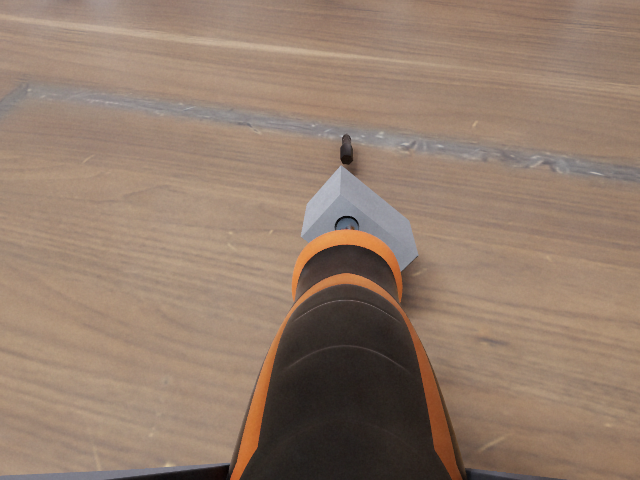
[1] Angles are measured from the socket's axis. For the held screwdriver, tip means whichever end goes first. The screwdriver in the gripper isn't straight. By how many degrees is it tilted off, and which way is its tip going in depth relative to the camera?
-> 5.8°, tip away from the camera
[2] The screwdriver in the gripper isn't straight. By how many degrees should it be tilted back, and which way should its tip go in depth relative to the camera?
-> 5.8°, tip toward the camera
